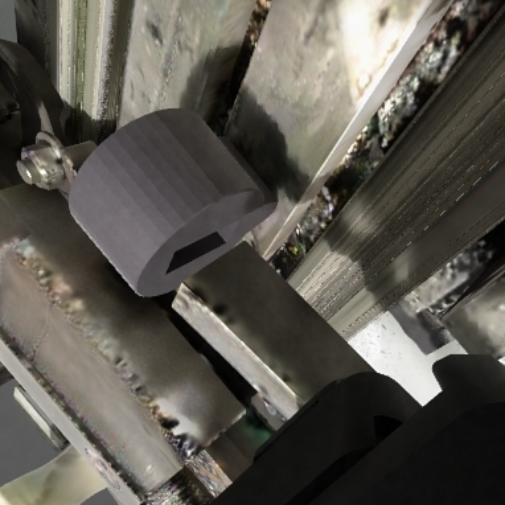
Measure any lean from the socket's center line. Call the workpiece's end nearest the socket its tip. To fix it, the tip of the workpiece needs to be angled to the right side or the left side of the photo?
It needs to be angled to the right side.
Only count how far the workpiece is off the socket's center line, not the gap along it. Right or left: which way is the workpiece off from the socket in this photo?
It's off to the left.
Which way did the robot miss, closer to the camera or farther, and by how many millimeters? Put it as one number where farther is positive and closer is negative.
-24.9 mm
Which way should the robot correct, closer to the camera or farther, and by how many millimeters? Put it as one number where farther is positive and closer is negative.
+24.9 mm
